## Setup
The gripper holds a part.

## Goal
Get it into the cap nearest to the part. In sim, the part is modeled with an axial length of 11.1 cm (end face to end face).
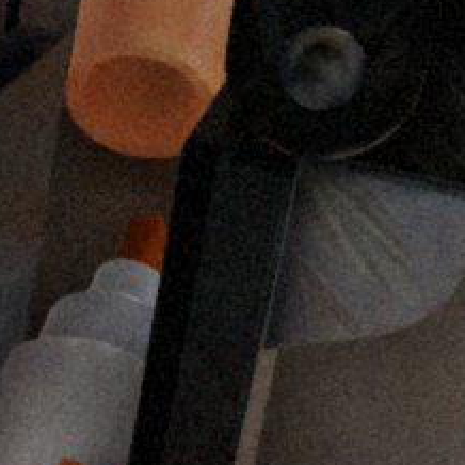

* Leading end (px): [152, 227]
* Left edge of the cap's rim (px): [78, 89]
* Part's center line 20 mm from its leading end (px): [91, 399]
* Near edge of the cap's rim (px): [150, 59]
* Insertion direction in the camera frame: [0.23, -0.77, 0.59]
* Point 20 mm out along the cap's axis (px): [99, 254]
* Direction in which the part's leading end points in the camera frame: [0.31, -0.76, 0.58]
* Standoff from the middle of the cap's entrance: 17.5 mm
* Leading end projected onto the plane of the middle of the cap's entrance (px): [184, 96]
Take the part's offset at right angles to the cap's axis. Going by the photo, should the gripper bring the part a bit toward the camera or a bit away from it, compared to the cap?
A bit away from the camera, 2.7 mm.
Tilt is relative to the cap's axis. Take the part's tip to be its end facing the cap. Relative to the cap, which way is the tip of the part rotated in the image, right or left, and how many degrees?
Right, 5 degrees
